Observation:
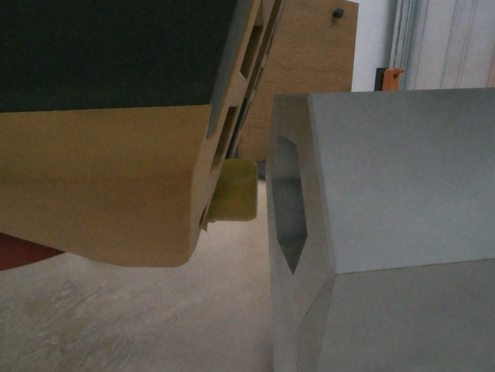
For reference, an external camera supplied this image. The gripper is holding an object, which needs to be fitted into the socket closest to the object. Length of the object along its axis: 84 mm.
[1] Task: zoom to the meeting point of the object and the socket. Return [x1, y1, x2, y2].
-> [80, 80, 370, 370]
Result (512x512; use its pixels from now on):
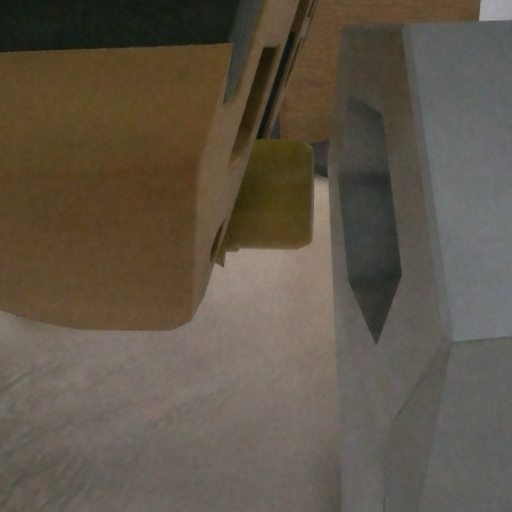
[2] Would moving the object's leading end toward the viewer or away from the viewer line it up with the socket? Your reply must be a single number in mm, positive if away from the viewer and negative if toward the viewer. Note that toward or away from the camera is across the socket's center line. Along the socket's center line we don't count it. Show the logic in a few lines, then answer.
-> Leading end at [313, 195], socket at [362, 213]
Gap along the axis ≈ 5.8 mm
Pushed straight in, it lands at [354, 192]
Its miss has a component of 5.9 px away from the viewer
Scale that way ≈ 1.66 px/mm
Offset = 5.9 / 1.66 = 3.6 mm
Answer: -3.6
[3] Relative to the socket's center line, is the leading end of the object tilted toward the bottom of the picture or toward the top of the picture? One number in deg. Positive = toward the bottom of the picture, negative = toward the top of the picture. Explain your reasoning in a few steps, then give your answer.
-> Leading end at [313, 195]
10 mm back along its center line: [240, 193]
If it were straight, that would be at [239, 199]
The difference has a component of 6.3 px toward the top of the picture
At about 7.35 px/mm, that's 6.3 / 7.35 = 0.9 mm
Its back end leans asin(0.9 / 10) = 5° that way, so its leading end points toward the bottom of the picture
Answer: 5
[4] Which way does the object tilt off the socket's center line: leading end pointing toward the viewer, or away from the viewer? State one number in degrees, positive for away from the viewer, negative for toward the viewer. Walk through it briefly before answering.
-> If it were straight, the object would be seen about 83° from end-on
It's seen about 92° from end-on
Its back end leans 92 - 83 = 9° away from the viewer, so its leading end points toward the viewer
Answer: -9
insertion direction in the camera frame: [0.99, -0.06, 0.09]
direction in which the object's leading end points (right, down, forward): [1.00, 0.02, -0.06]
